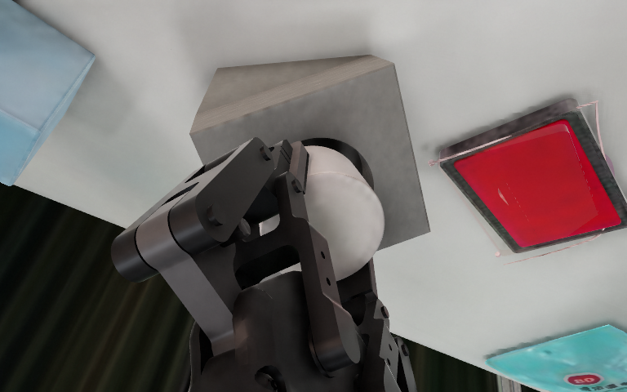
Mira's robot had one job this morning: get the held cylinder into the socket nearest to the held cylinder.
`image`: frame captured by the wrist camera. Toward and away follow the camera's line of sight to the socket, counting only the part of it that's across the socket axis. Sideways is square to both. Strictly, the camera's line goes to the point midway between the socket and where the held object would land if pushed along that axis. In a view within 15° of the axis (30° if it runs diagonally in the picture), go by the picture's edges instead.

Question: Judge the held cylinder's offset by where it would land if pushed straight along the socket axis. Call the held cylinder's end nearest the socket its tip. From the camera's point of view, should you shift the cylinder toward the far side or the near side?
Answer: The far side
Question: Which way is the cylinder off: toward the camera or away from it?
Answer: Toward the camera, 1.8 mm.
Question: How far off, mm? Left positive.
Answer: 4.4 mm
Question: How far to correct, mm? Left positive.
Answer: -4.4 mm
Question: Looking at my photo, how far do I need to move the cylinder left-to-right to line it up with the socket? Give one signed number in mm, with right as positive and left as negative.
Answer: +4.4 mm
